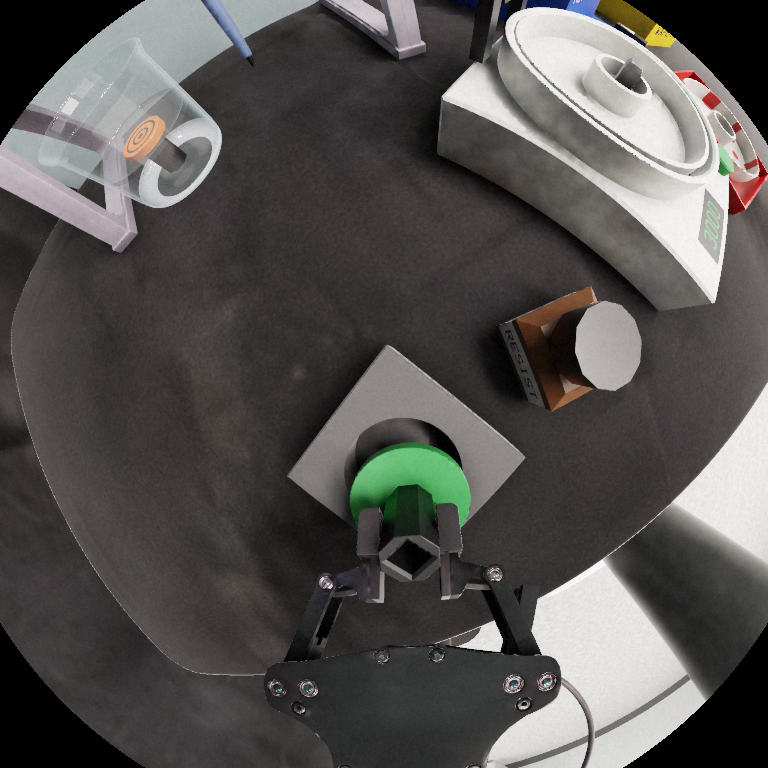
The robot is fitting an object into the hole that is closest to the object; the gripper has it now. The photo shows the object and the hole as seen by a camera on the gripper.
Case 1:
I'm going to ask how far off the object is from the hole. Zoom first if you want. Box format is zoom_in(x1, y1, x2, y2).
zoom_in(300, 310, 570, 580)
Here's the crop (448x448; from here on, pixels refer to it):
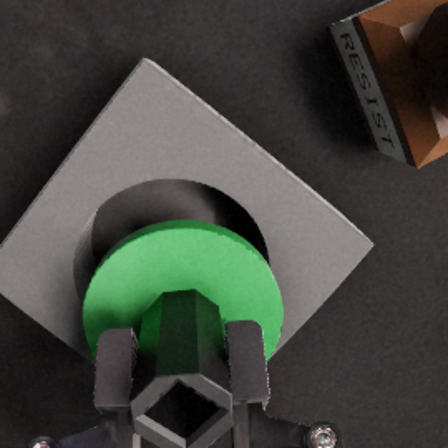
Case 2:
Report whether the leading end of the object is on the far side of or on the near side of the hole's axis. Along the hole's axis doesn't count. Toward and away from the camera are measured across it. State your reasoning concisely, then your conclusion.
Leading end at (182, 310), hole at (170, 275)
Gap along the axis ≈ 4.3 mm
Pushed straight in, it lands at (182, 304)
Its miss has a component of 28.1 px to the far side
Scale that way ≈ 3.16 px/mm
Offset = 28.1 / 3.16 = 8.9 mm
=> far side
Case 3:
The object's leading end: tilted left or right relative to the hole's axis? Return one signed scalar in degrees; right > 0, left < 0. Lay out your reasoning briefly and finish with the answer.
Leading end at (182, 310)
30 mm back along its center line: (182, 367)
If it were straight, that would be at (180, 366)
The difference has a component of 2.3 px right
At about 4.4 px/mm, that's 2.3 / 4.4 = 0.5 mm
Its back end leans asin(0.5 / 30) = 1° that way, so its leading end points left
=> -1
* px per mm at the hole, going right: 3.5
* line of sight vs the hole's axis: 22 degrees
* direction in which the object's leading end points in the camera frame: [0.08, -0.10, 0.99]
